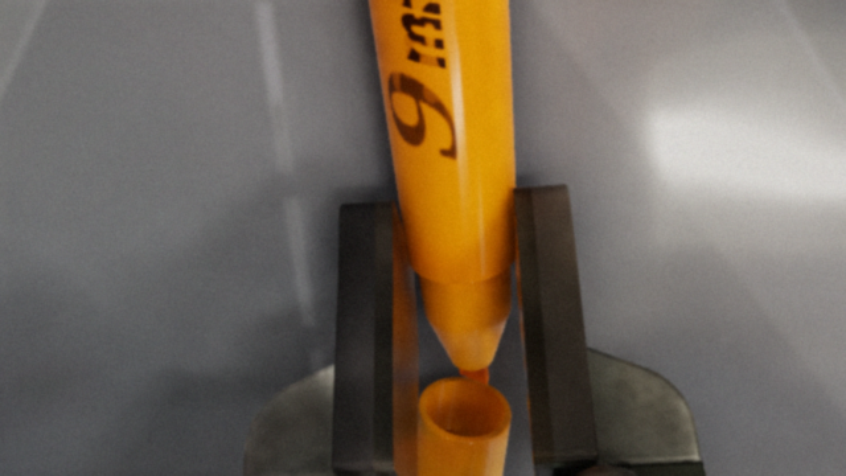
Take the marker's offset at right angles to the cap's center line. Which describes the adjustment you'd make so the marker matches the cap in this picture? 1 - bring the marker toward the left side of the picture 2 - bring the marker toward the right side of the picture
1
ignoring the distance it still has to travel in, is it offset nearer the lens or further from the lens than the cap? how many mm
further from the lens, 0.9 mm
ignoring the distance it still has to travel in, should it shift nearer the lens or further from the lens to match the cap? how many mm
nearer the lens, 0.9 mm
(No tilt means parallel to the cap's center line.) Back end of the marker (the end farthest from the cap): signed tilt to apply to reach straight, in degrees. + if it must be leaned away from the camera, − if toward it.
3°
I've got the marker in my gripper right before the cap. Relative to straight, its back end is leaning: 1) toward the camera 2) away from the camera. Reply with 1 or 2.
1
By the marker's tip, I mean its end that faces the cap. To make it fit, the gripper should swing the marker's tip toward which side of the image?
Left
